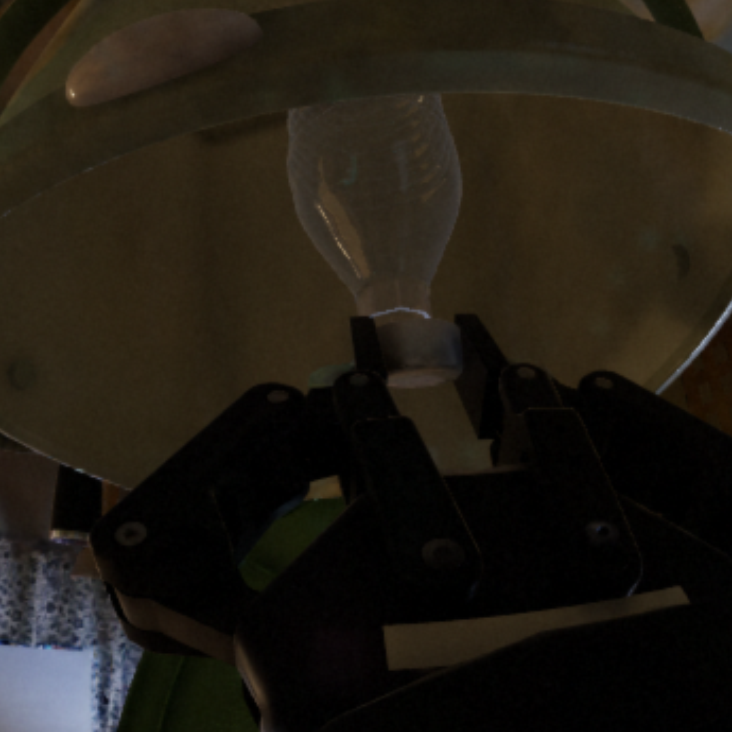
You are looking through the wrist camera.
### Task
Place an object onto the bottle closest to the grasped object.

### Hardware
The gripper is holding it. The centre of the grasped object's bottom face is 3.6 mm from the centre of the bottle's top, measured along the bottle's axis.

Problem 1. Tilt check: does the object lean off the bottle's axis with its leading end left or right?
right
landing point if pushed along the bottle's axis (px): (412, 322)
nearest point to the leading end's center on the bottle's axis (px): (397, 337)
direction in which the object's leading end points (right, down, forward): [-0.02, -0.95, 0.30]
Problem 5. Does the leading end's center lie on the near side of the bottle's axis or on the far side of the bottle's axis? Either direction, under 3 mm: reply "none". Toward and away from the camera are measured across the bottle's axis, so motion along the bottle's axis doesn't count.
none
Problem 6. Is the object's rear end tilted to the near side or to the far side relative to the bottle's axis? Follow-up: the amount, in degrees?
10 degrees to the far side
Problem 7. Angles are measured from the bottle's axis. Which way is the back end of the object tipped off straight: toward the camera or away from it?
The back end is tipped away from the camera.
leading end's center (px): (414, 332)
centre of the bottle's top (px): (396, 326)
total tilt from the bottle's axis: 10 degrees
